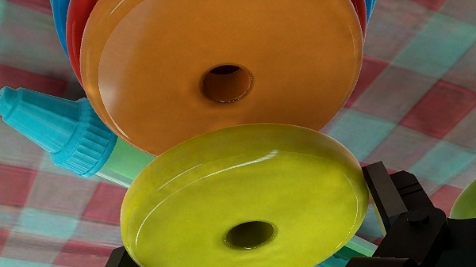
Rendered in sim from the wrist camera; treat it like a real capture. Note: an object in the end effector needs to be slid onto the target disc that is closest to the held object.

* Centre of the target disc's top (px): (226, 84)
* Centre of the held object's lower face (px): (243, 198)
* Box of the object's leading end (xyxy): [126, 119, 354, 257]
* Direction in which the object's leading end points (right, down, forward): [-0.17, -0.75, 0.64]
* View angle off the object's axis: 56 deg
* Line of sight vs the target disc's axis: 43 deg
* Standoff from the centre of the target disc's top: 24.3 mm
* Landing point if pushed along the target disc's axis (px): (234, 141)
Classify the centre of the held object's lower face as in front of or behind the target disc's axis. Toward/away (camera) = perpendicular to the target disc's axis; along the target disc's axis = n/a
Behind
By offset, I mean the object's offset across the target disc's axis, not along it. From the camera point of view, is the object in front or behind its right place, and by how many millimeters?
Behind, 27.3 mm
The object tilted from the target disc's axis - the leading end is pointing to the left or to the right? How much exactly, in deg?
3 deg left
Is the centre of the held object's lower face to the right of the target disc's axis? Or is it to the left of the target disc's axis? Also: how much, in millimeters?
0.1 mm right
